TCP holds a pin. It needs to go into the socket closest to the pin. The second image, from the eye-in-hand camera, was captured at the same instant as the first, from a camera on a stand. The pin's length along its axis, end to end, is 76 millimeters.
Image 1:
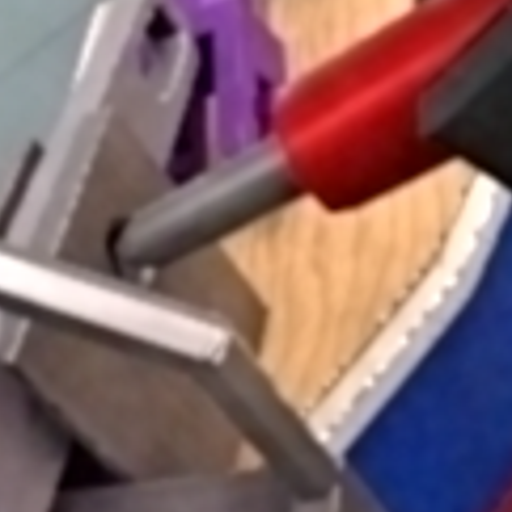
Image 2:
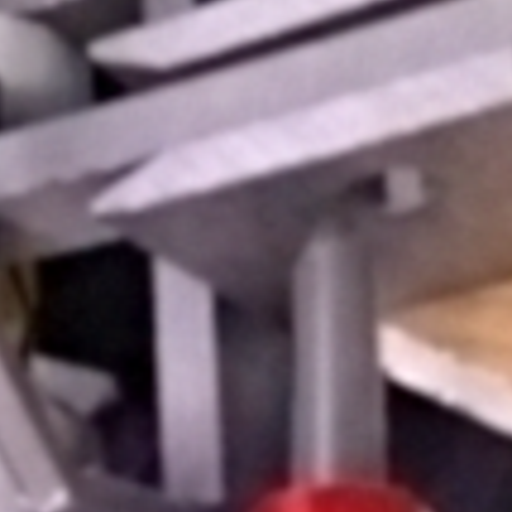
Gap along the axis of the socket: 4.1 mm
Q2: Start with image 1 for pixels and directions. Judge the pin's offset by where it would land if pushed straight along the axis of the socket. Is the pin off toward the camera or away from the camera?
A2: toward the camera
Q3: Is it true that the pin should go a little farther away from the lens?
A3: Yes
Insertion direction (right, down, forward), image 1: [-0.74, 0.24, 0.63]
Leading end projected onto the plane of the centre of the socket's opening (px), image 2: (332, 190)
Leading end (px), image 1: (127, 254)
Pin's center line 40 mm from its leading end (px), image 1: (361, 126)
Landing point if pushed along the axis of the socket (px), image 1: (103, 260)
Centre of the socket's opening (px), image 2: (391, 191)
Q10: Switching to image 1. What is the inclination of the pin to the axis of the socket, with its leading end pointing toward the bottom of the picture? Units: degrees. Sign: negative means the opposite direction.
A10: 10
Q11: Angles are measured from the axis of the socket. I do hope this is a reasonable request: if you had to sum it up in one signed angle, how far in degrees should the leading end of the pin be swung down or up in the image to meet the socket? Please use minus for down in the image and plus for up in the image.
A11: +10°
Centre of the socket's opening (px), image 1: (129, 253)
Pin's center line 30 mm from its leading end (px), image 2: (339, 485)
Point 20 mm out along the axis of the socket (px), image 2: (412, 366)
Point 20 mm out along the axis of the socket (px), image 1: (248, 220)
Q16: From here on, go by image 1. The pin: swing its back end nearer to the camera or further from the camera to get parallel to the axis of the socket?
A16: Further
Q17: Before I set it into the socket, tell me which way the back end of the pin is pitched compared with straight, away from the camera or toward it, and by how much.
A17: Toward the camera by 7°
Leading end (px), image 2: (336, 225)
